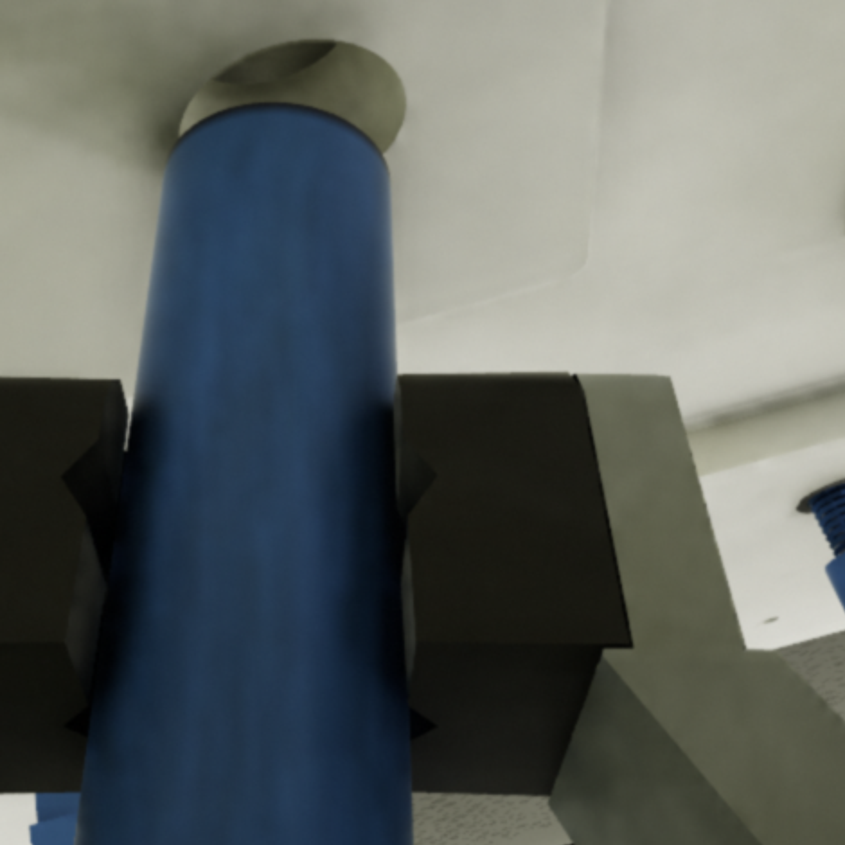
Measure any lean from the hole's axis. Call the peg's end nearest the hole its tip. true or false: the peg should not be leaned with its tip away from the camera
true

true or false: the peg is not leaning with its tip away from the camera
false

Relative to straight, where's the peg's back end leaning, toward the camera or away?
It's leaning toward the camera.

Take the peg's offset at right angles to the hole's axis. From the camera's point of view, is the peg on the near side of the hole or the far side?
The near side.

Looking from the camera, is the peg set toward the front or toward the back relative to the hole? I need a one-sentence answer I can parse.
It is set toward the front.

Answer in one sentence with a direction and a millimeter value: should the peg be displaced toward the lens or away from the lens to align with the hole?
It should be displaced 0.7 mm away from the lens.

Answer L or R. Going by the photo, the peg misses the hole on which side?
L

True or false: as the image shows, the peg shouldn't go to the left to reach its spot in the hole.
True

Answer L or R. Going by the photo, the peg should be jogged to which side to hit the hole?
R

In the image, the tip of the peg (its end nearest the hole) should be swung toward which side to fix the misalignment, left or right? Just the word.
left
